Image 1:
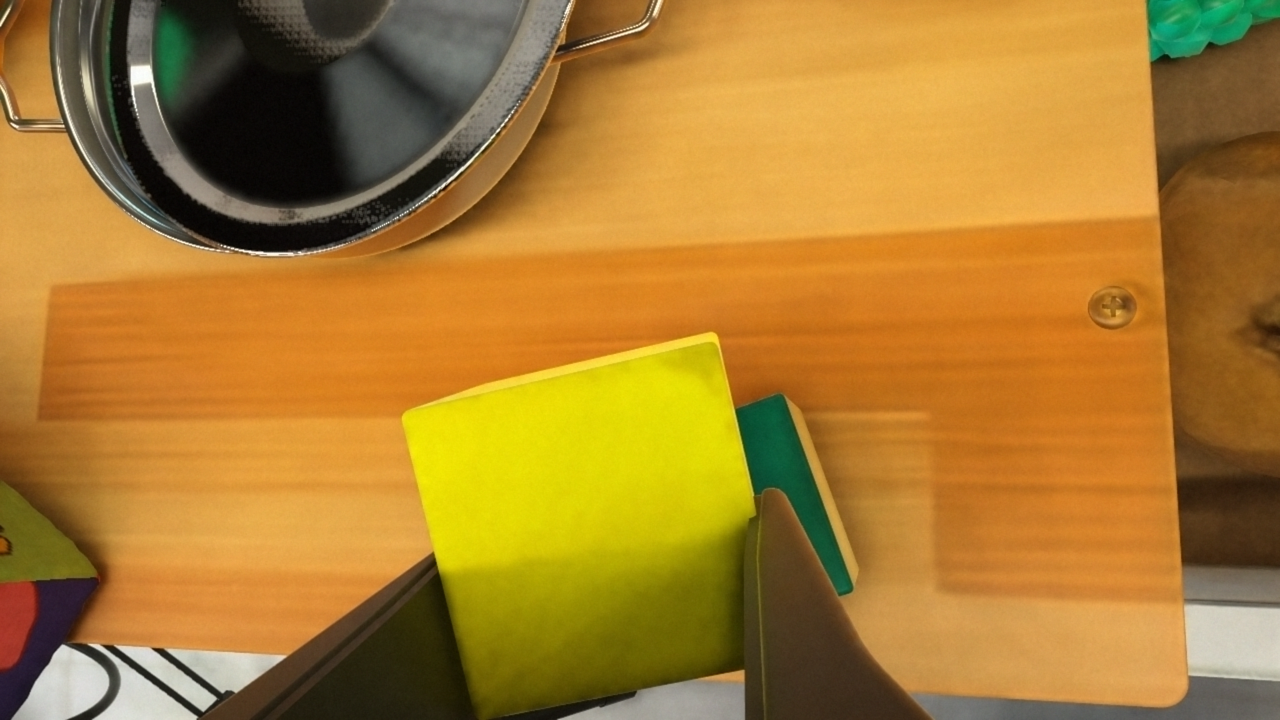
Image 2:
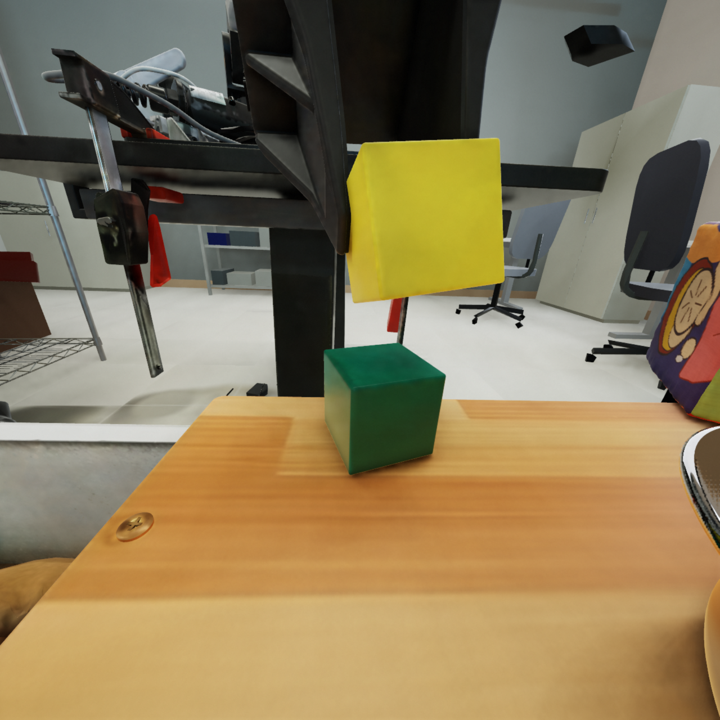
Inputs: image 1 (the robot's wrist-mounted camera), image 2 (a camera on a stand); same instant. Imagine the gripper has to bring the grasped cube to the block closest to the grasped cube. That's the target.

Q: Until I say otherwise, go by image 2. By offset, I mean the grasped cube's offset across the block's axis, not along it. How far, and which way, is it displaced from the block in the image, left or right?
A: 8.8 mm right
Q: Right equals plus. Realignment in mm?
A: -8.8 mm
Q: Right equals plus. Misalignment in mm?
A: 8.8 mm
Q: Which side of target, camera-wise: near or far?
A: Near.
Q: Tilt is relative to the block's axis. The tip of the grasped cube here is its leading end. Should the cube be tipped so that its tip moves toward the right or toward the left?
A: Its tip should move toward the left.
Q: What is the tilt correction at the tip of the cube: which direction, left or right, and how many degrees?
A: Left, 12°
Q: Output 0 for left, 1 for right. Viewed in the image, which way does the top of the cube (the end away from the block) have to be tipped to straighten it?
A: 1
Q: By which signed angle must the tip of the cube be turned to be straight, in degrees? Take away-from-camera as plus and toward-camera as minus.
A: +9°
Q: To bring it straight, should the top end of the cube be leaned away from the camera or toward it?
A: Lean it 9 degrees toward the camera.
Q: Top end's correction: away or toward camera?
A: toward
